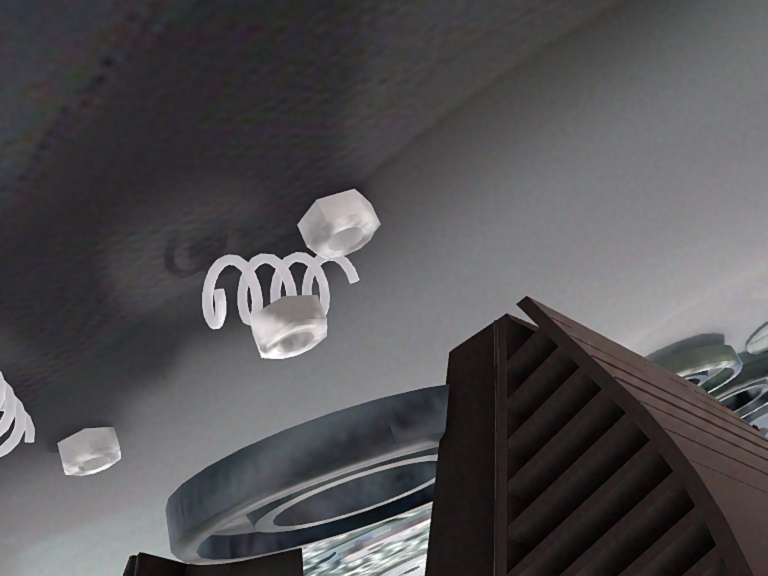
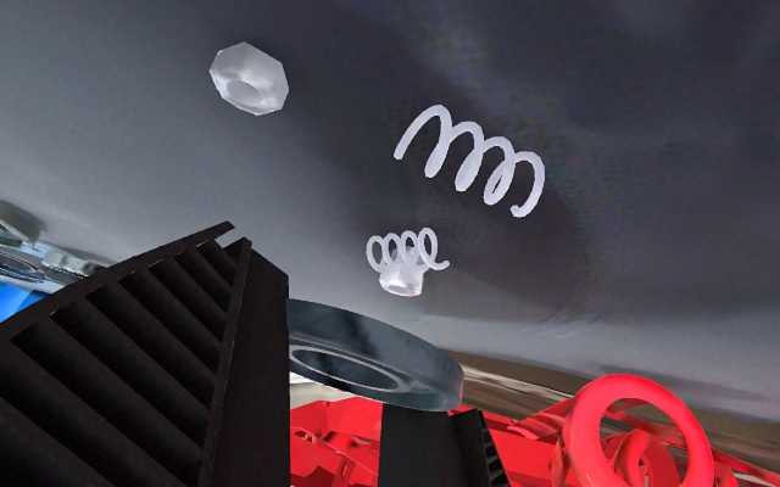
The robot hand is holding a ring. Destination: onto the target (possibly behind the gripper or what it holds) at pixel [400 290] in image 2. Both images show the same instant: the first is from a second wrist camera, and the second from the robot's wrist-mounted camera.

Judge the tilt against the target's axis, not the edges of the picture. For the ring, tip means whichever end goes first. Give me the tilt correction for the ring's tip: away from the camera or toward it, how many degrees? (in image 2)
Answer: Toward the camera, 5°

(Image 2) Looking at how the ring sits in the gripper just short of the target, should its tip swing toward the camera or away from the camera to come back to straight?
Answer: Its tip should swing 5° toward the camera.

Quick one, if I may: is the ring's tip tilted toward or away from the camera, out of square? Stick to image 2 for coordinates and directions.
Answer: Away

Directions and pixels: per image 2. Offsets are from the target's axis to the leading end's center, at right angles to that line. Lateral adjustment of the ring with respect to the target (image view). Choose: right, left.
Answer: Right

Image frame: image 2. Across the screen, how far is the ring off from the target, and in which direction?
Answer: 7.2 mm to the left

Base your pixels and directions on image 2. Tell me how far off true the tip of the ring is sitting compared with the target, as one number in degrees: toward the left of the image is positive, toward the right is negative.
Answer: -3°

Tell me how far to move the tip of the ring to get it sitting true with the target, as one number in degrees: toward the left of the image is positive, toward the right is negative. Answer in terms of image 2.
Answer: 3°

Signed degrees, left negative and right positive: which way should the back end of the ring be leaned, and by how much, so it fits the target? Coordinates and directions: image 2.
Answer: +3°
